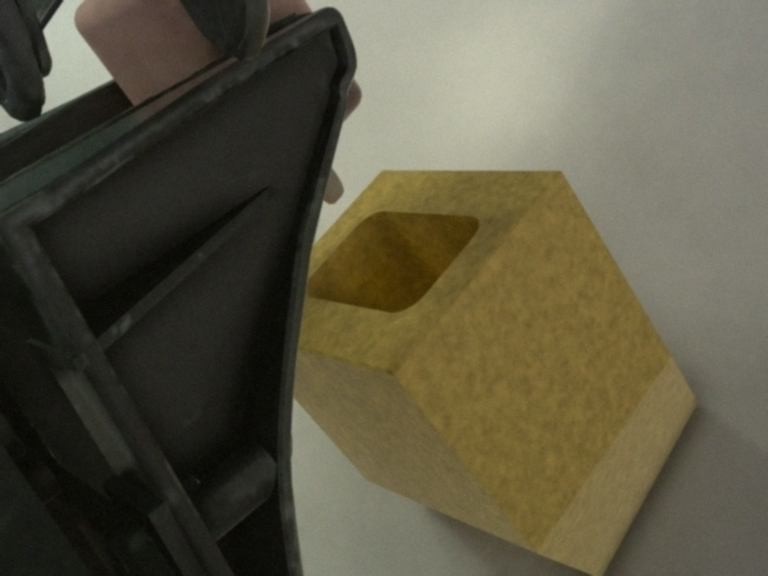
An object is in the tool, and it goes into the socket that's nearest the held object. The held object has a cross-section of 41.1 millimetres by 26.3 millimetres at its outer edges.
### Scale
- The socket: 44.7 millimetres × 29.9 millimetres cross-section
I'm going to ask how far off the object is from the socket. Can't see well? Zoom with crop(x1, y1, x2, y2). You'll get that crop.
crop(70, 0, 530, 460)
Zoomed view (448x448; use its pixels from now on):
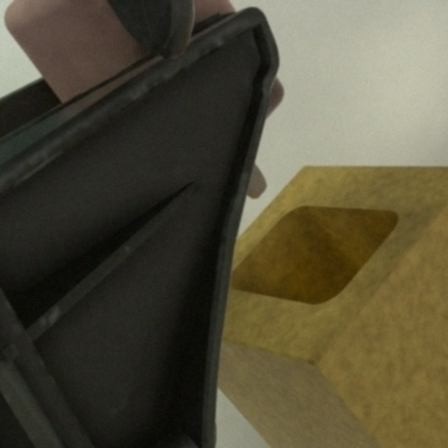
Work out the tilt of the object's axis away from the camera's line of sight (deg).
69.3 degrees
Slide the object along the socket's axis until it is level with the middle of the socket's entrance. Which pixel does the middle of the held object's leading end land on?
(289, 258)
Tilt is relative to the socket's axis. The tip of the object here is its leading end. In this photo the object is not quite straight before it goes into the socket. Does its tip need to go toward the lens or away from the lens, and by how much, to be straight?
Away from the lens, 1.6°
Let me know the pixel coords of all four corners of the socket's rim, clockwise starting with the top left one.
(292, 204), (408, 211), (328, 307), (219, 286)
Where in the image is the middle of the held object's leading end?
(242, 196)
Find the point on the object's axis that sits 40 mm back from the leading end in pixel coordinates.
(140, 49)
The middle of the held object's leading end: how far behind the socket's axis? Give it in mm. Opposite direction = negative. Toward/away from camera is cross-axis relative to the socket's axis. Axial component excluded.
+3.1
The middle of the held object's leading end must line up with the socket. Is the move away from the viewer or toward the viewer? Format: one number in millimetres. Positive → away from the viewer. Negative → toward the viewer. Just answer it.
-3.1
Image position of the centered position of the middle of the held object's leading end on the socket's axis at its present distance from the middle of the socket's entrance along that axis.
(262, 188)
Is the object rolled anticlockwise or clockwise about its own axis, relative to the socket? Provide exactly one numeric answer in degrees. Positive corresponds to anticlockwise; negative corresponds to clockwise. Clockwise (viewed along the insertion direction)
+11.4
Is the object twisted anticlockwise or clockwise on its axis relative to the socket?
Anticlockwise
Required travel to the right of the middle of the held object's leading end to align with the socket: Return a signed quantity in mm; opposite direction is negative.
+4.8
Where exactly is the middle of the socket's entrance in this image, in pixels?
(308, 251)
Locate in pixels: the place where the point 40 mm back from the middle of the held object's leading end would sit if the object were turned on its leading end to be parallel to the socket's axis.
(134, 55)
